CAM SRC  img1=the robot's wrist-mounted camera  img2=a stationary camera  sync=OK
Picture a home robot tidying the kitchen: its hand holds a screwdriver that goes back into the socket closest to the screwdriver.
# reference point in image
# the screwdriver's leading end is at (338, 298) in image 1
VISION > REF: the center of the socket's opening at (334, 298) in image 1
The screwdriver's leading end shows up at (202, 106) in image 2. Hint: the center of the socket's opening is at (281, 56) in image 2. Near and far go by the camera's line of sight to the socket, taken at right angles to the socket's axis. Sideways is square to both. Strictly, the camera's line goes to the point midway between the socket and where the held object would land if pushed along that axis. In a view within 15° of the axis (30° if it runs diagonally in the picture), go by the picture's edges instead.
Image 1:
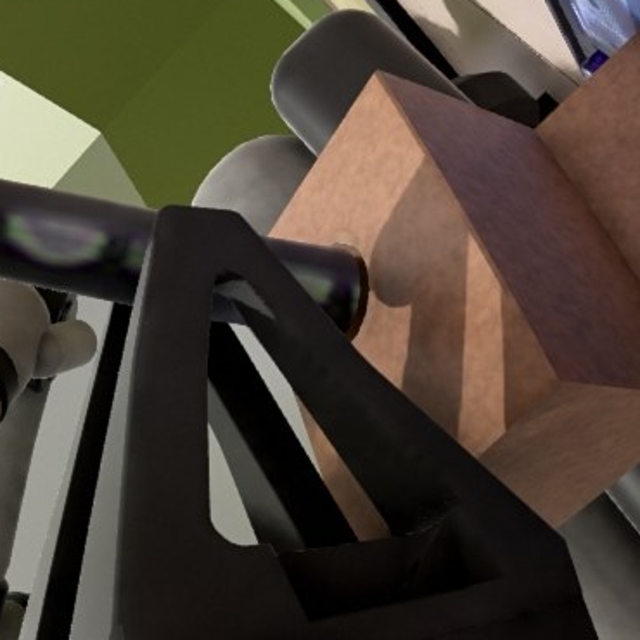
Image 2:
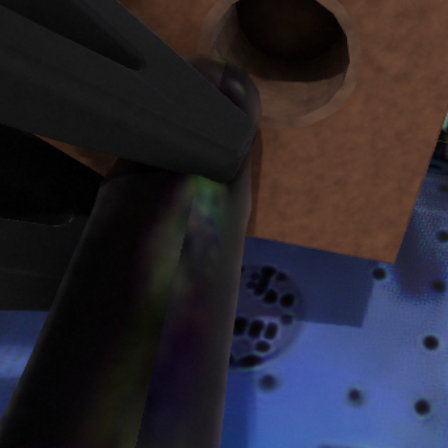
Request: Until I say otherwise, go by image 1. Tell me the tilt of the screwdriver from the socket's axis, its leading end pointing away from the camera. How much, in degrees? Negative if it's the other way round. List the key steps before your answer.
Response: If it were straight, the screwdriver would be seen about 55° from end-on
It's seen about 59° from end-on
Its tail end leans 59 - 55 = 4° away from the camera, so its leading end points towards the camera
Answer: -4
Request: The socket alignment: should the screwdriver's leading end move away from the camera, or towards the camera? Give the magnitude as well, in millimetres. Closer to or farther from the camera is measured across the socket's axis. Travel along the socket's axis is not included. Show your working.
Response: Image 1: leading end at (338, 298), socket at (334, 298)
Image 2: leading end at (202, 106), socket at (281, 56)
Let g be the gap along the axis, d the offset away from image 1's camera, and s the offset downward in image 1
s ≈ 0.0 mm
In image 1 it looks -0.9 mm out along the axis: 0.82 g + 0.57 d = -0.9
In image 2 it looks 11.0 mm out along the axis: 0.3 g - 0.64 d - 0.71 s = 11.0
Solving: g = 8.2 mm, d = -13.4 mm
Answer: 13.4 mm away
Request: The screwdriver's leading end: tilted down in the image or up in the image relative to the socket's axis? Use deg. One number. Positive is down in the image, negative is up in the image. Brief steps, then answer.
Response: Leading end at (338, 298)
50 mm back along its center line: (76, 244)
If it were straight, that would be at (79, 257)
The difference has a component of 12.8 px up in the image
At about 6.29 px/mm, that's 12.8 / 6.29 = 2.0 mm
Its tail end leans asin(2.0 / 50) = 2° that way, so its leading end points down in the image
Answer: 2
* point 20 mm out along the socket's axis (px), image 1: (249, 284)
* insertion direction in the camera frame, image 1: [0.85, 0.11, 0.52]
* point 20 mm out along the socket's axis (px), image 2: (271, 95)
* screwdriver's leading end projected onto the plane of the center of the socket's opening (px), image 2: (211, 89)
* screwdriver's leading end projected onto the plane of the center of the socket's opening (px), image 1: (373, 304)
